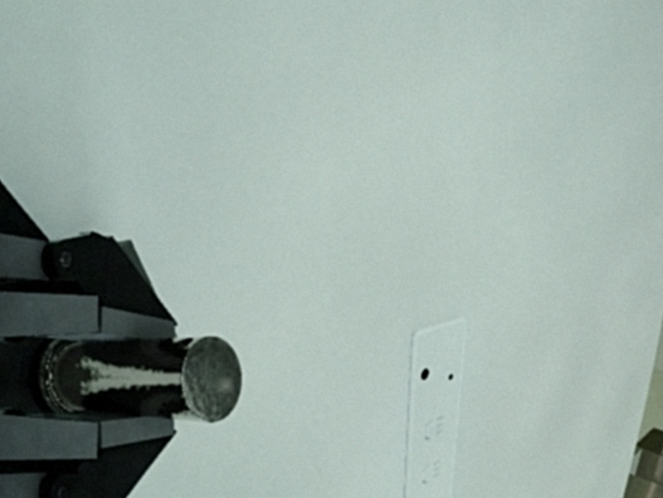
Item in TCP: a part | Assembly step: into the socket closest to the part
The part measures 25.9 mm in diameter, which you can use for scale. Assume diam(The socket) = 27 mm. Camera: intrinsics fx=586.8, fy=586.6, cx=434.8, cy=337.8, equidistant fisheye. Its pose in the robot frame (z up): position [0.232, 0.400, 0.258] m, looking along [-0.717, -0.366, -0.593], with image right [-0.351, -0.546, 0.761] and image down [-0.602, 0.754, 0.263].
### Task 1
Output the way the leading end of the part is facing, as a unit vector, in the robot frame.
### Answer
[0.01, 0.37, -0.93]
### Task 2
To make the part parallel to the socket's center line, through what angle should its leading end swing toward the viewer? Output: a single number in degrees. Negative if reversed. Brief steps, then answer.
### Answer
If it were straight, the part would be seen about 28° from end-on
It's seen about 30° from end-on
Its back end leans 30 - 28 = 2° away from the viewer, so its leading end points toward the viewer
So: -2
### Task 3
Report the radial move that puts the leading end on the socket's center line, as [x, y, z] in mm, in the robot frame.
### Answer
[0.7, 0.8, 0.2]
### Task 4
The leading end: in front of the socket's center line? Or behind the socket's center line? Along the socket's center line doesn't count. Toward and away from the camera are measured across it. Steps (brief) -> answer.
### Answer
Leading end at [72, 375], socket at [66, 376]
Gap along the axis ≈ 1.6 mm
Pushed straight in, it lands at [69, 375]
Its miss has a component of 2.7 px away from the viewer
Scale that way ≈ 2.77 px/mm
Offset = 2.7 / 2.77 = 1.0 mm
So: behind
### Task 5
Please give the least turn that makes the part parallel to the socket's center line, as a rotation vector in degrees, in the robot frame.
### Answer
[-4, 0, 0]
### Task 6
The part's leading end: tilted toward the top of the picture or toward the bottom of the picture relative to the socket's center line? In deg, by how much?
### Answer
4° down
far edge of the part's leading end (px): [105, 381]
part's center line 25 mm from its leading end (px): [116, 377]
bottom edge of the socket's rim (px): [61, 420]
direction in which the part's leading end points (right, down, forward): [-0.91, 0.03, 0.41]
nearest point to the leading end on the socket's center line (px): [69, 376]
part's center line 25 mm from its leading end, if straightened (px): [112, 382]
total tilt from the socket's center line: 4°
